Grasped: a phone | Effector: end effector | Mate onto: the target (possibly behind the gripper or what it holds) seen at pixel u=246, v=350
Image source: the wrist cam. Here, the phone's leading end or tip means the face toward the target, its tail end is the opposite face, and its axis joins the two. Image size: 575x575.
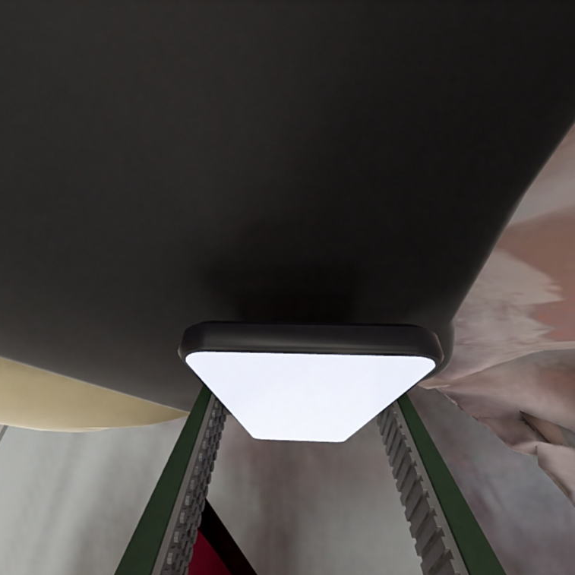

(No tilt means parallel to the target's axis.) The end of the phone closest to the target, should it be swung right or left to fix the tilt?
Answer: It should be swung left.

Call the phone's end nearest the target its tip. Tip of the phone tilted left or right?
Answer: Right

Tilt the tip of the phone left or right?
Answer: Left

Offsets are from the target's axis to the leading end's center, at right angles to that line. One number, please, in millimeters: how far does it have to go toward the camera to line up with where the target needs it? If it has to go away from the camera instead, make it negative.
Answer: -18.9 mm

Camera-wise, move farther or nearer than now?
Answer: Farther

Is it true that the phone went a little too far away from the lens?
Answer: No

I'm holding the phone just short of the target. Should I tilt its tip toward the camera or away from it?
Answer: Away from the camera.

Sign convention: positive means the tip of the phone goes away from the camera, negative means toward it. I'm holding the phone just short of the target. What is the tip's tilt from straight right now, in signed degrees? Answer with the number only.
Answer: -2

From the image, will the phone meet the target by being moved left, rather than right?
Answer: Yes
